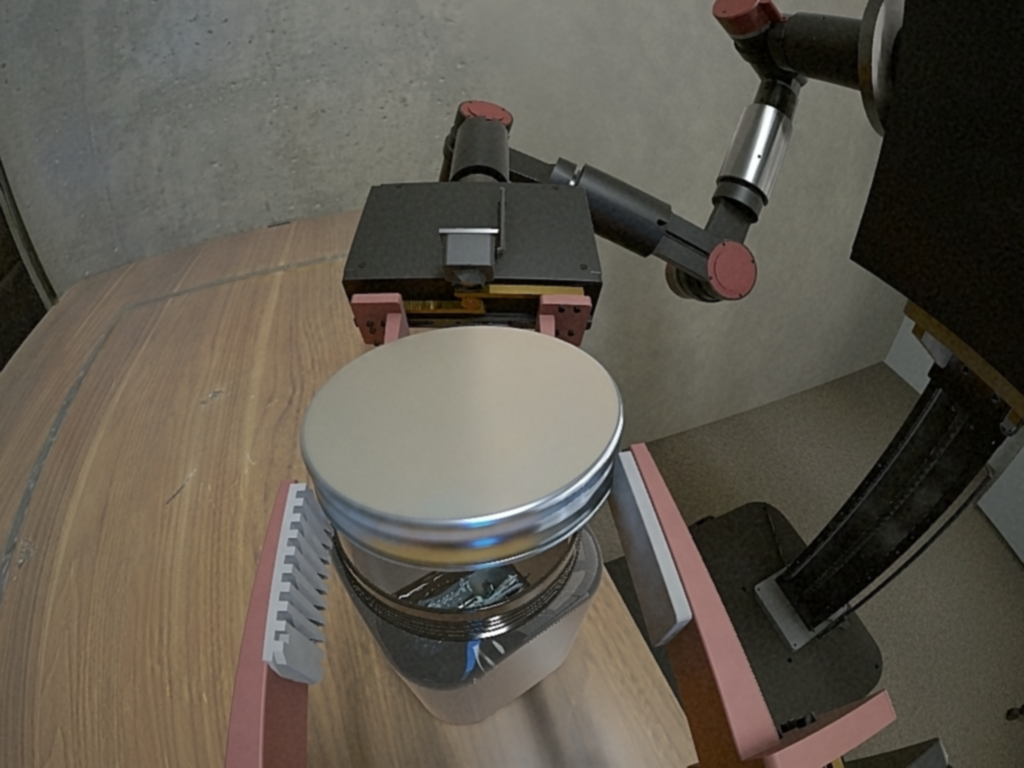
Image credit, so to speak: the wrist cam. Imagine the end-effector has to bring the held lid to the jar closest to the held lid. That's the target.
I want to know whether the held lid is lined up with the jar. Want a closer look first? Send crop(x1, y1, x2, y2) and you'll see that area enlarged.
crop(210, 320, 640, 750)
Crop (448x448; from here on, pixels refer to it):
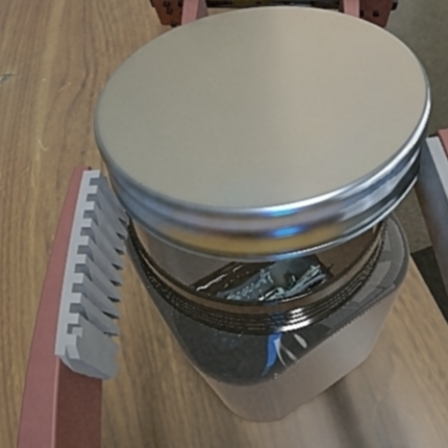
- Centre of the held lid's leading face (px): (265, 130)
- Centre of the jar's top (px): (254, 180)
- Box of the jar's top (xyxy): [126, 91, 388, 305]
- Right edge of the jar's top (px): (385, 167)
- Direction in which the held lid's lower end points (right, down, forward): [0.04, 0.84, 0.55]
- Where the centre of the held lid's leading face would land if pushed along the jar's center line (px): (268, 173)
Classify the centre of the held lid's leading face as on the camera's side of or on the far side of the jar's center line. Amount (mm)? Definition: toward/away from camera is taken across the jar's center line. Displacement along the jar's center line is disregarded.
Far side, 2 mm
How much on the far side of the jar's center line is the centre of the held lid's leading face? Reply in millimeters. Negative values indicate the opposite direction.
2
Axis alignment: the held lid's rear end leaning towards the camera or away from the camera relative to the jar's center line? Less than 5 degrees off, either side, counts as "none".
Away
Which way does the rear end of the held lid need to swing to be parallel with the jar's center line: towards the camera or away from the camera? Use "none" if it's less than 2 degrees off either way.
Towards
